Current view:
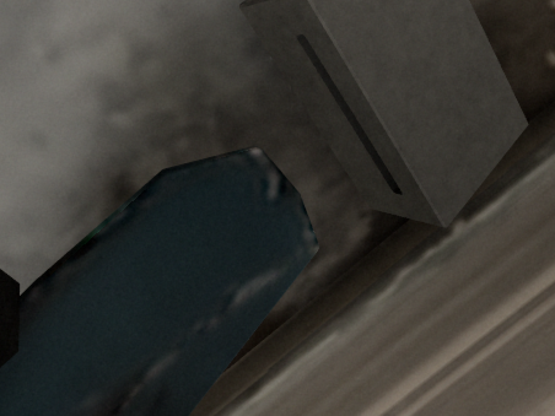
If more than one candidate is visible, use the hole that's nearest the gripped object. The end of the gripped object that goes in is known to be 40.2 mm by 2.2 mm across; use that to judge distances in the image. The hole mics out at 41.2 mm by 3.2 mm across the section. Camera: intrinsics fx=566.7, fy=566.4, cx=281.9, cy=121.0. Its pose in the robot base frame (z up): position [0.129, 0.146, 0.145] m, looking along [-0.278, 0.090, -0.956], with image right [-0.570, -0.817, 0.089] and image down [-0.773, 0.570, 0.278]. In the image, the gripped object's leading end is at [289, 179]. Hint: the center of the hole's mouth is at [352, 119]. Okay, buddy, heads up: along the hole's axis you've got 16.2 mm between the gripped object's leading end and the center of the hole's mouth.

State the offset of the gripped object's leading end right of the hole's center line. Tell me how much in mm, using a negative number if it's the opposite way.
-0.6
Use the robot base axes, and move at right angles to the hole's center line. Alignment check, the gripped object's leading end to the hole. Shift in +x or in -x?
+x
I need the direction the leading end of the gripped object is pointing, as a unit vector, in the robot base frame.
[0.04, -0.91, -0.41]
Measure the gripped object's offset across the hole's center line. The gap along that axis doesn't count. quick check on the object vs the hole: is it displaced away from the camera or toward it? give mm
away from the camera, 6.3 mm
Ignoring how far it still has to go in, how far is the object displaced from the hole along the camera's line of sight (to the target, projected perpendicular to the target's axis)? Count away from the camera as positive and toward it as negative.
+6.3 mm
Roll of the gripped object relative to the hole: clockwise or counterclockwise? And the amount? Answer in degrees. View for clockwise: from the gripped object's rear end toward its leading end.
clockwise, 10°
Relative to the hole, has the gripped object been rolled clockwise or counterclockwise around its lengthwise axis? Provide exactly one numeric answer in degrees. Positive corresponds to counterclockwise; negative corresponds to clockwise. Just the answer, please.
-10
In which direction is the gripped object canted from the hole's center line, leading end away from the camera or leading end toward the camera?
toward
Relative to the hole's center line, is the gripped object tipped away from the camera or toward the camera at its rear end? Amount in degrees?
away, 5°
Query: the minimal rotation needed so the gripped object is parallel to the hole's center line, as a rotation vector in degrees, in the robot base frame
[5, 1, -2]
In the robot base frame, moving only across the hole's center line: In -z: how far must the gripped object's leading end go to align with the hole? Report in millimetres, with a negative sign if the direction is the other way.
-5.3
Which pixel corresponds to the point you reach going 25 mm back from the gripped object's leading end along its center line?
[197, 271]
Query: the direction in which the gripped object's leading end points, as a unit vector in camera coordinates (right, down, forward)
[0.69, -0.66, 0.30]
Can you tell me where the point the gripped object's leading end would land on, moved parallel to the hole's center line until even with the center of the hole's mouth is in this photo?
[340, 127]
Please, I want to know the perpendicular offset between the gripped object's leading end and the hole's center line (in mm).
6.4 mm
